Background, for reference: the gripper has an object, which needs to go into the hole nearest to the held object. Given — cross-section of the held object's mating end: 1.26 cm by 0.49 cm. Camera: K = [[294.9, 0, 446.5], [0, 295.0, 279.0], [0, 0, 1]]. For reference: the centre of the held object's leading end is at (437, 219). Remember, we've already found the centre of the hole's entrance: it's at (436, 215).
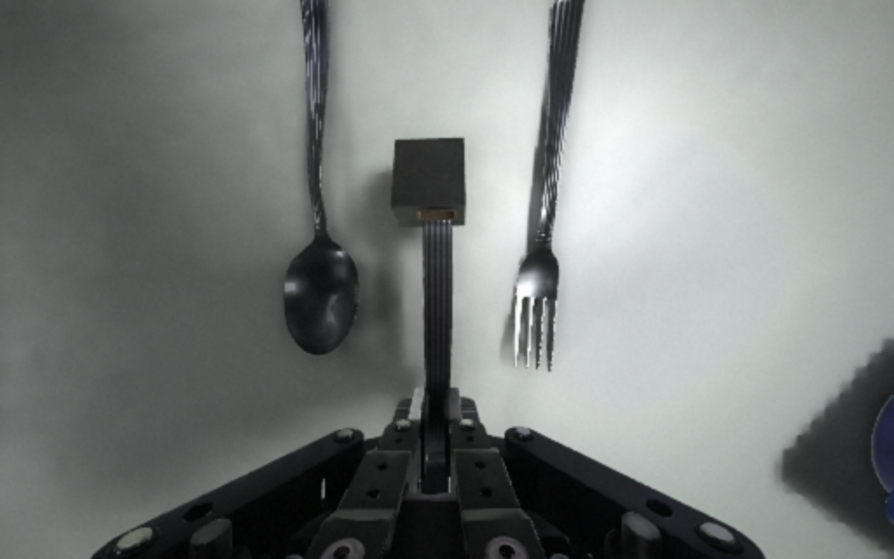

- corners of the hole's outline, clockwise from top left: (418, 211), (454, 210), (454, 219), (420, 219)
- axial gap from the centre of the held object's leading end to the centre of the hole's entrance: 2.0 mm
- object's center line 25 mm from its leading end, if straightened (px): (436, 276)
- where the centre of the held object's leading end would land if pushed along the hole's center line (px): (437, 215)
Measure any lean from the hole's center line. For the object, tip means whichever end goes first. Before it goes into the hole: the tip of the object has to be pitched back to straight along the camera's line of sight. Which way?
Away from the lens
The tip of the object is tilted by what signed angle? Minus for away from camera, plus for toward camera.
+35°
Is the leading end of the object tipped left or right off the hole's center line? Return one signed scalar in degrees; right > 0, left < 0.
-1
